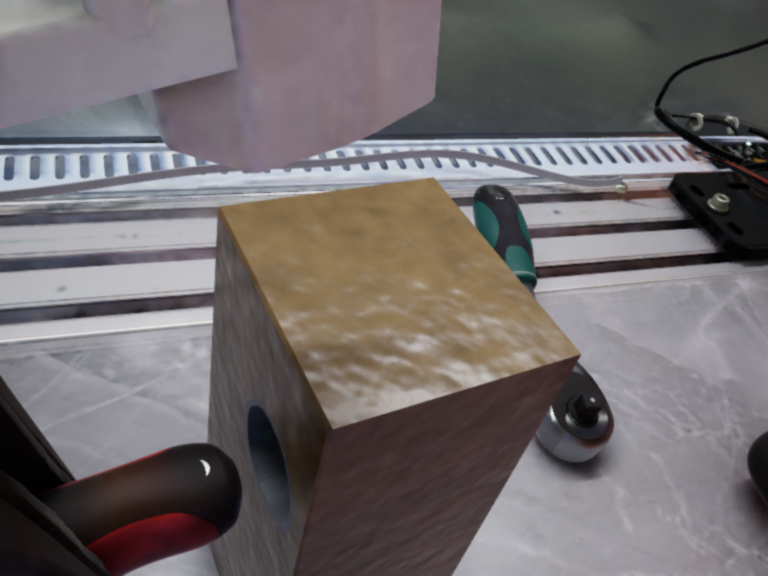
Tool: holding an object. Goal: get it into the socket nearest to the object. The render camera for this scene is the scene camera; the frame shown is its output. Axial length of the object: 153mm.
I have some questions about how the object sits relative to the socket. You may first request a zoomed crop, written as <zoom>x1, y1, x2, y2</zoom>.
<zoom>60, 290, 330, 560</zoom>
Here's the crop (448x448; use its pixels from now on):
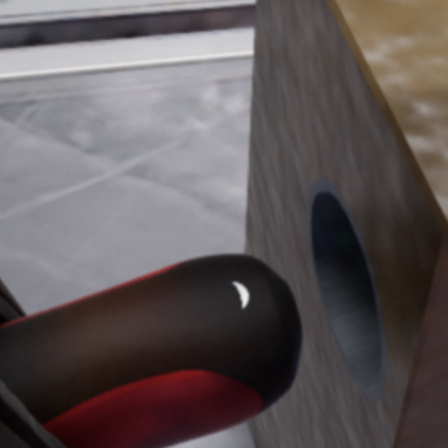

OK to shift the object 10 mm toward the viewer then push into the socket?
Not yet. Swing the object's tail end 3° toward the top of the picture and 5° toward the viewer, pivoting on its leading end. Then make that move, and slide it straight in.

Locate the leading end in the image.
(294, 310)

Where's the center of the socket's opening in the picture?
(344, 287)

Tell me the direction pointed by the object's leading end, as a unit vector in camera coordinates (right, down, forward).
[0.89, -0.26, 0.38]

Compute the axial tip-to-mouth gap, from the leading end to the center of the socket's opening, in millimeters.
4

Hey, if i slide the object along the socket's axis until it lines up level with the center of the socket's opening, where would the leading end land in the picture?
(326, 300)

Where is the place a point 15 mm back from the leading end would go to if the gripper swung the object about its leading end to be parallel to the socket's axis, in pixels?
(168, 350)
